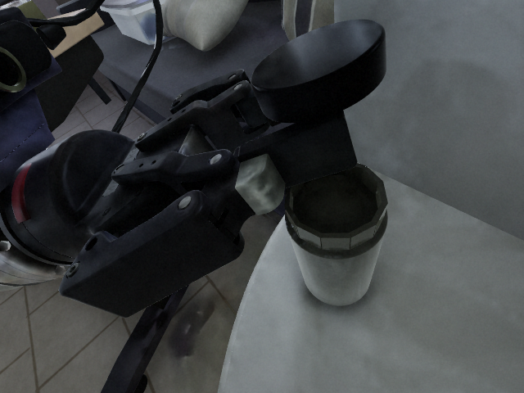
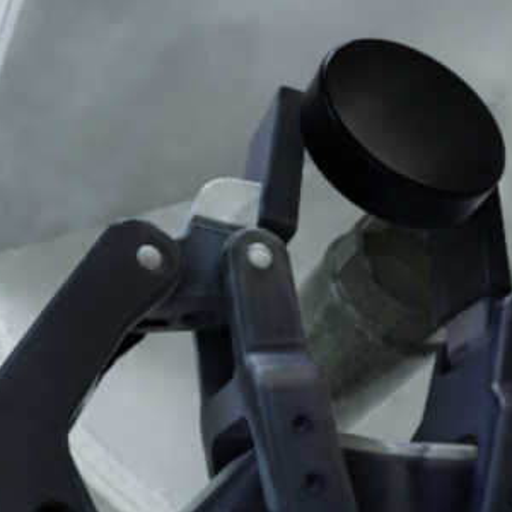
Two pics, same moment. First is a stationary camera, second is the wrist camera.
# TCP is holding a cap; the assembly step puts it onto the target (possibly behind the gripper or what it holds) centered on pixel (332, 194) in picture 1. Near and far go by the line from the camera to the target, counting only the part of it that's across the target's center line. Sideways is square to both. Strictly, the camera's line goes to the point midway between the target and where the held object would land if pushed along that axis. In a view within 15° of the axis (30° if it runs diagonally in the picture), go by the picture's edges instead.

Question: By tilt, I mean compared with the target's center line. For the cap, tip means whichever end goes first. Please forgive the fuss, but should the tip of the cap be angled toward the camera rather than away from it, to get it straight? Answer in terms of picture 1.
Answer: No
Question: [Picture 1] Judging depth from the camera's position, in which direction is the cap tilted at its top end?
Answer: Away from the camera's position
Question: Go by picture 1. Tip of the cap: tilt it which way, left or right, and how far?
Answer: 9° to the left
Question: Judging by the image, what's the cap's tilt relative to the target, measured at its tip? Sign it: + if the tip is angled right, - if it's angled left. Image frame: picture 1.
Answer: 9°
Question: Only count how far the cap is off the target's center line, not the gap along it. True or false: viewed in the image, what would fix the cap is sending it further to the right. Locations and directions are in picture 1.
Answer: True
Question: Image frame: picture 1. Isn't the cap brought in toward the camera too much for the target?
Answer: No
